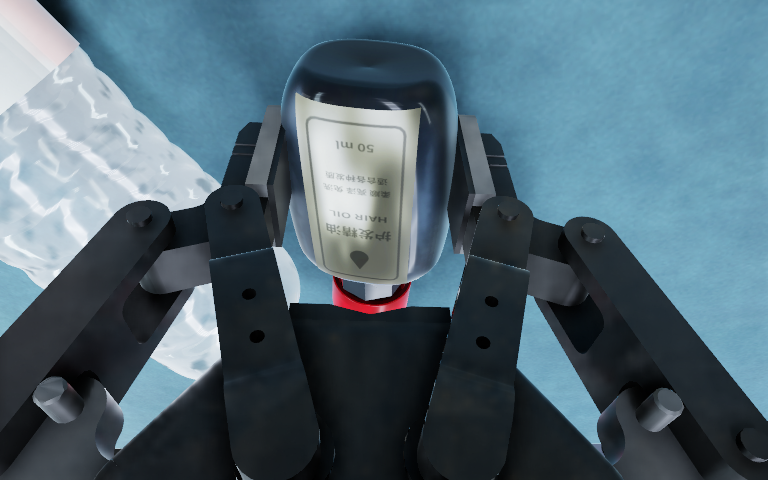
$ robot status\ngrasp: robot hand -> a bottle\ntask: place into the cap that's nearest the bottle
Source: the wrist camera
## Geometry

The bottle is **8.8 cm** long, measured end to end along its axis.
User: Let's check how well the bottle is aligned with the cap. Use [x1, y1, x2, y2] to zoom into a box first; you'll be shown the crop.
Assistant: [220, 50, 510, 340]
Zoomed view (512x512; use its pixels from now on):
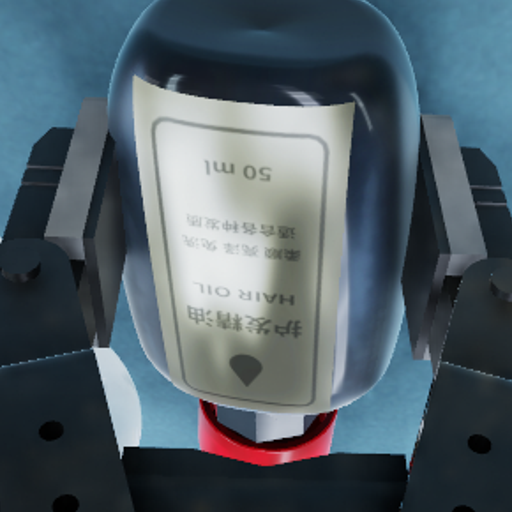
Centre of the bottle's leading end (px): [268, 393]
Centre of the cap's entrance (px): [269, 393]
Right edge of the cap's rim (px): [330, 400]
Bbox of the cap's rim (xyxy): [207, 347, 329, 444]
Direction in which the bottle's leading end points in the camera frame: [-0.01, 0.65, 0.76]
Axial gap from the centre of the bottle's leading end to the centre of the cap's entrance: 2.2 mm
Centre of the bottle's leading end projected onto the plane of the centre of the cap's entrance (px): [267, 399]
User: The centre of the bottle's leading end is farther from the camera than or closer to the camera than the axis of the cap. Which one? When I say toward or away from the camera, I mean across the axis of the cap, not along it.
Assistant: Closer
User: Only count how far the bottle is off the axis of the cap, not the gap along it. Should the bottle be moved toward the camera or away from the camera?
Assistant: away from the camera
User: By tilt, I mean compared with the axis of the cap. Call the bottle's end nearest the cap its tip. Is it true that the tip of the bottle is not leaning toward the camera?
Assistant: Yes
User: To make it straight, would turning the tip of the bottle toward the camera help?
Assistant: Yes
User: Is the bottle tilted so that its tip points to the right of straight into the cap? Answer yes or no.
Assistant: yes
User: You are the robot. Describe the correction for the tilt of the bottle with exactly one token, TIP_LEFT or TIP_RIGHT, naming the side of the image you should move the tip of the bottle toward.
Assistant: TIP_LEFT
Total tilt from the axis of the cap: 5°
